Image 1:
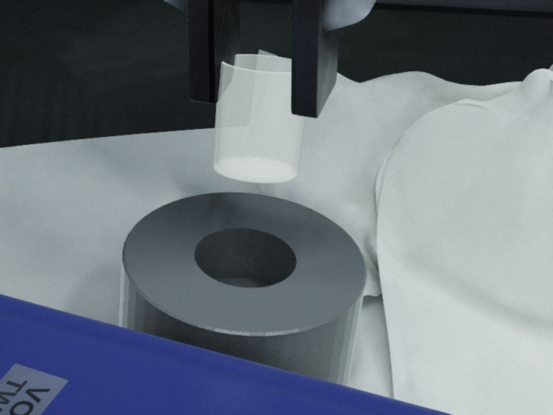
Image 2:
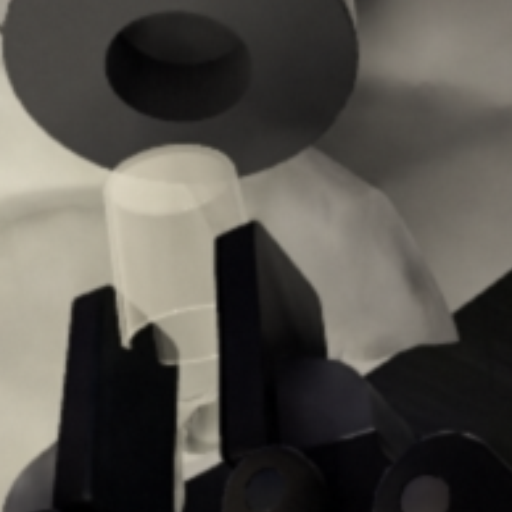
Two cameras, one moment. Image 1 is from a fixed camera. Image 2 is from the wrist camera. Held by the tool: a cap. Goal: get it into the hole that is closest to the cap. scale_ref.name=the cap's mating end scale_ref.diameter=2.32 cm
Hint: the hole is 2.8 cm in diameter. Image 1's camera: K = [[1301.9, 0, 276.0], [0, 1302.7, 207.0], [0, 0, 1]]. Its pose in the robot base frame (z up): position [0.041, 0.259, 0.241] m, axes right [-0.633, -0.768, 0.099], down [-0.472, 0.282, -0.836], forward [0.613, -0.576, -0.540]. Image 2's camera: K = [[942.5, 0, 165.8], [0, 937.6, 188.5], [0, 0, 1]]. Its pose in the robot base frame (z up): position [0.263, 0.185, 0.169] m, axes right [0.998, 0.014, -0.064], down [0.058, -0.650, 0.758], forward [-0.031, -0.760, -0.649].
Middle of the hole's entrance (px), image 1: (245, 257)
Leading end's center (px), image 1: (255, 172)
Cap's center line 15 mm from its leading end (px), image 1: (260, 116)
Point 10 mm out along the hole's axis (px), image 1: (248, 226)
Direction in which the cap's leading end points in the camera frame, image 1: [-0.09, 0.95, 0.29]
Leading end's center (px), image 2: (169, 178)
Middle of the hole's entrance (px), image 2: (178, 70)
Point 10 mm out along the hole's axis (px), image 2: (175, 106)
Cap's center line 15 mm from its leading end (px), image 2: (183, 256)
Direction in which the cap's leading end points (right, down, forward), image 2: [-0.15, -0.85, 0.50]
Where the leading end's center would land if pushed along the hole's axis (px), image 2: (178, 71)
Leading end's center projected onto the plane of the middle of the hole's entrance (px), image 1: (246, 256)
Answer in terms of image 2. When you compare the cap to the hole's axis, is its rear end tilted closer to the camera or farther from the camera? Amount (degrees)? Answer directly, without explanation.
10 deg farther
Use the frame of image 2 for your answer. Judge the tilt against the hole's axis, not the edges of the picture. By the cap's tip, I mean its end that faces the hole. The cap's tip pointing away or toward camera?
toward
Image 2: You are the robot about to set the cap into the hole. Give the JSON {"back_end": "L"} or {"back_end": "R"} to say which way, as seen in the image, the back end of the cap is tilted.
{"back_end": "R"}
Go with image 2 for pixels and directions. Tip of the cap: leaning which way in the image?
Left
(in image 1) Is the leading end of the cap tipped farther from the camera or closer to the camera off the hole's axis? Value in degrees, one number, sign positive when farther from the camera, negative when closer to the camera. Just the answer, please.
-16
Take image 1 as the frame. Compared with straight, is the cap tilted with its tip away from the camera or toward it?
It's tilted with its tip toward the camera.
